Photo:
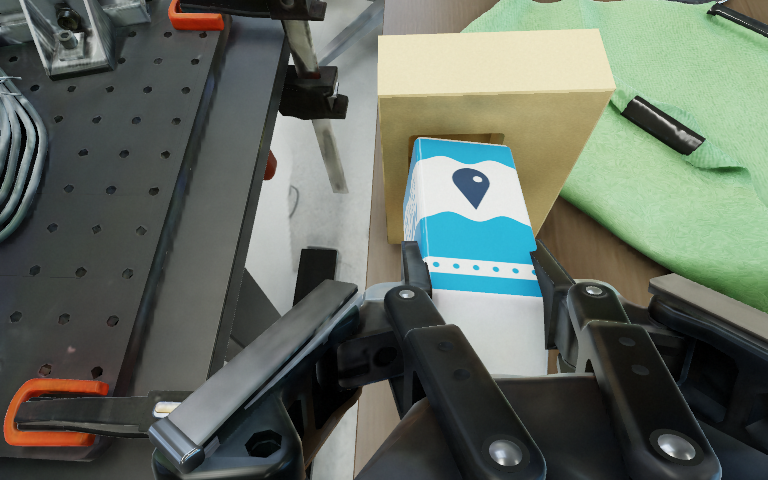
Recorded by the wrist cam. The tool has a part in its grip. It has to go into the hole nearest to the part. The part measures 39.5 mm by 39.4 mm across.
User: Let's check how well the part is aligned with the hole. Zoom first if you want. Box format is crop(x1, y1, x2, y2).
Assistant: crop(350, 80, 710, 440)
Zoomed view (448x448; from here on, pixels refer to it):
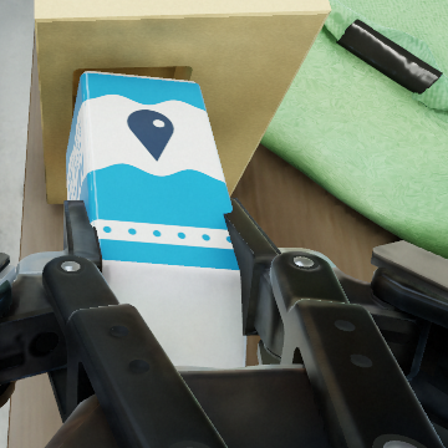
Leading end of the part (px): (128, 118)
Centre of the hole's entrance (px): (127, 103)
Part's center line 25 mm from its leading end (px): (134, 170)
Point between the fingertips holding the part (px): (147, 226)
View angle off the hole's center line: 54 deg
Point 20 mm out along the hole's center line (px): (131, 150)
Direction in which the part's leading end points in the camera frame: [0.01, -0.75, 0.67]
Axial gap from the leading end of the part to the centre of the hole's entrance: 9.8 mm
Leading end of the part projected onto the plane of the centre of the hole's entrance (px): (126, 96)
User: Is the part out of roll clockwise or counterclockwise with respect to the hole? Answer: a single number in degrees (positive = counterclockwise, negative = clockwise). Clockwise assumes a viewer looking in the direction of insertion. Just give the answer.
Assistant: -8
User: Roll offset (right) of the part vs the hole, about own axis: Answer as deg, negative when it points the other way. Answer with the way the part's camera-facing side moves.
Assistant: +8
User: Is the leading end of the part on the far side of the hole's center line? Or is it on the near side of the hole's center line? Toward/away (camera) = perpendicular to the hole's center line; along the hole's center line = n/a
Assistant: Near side
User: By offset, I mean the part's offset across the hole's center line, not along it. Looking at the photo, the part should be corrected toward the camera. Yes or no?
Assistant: No
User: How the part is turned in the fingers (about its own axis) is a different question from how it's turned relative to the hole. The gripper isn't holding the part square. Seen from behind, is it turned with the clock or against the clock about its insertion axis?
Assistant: It's turned with the clock.
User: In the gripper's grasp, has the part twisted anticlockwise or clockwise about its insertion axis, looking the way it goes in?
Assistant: Clockwise
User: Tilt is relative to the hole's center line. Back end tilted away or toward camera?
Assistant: toward
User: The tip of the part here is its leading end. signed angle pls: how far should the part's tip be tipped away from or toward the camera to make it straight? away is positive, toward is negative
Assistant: -15°
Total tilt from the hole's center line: 15 deg
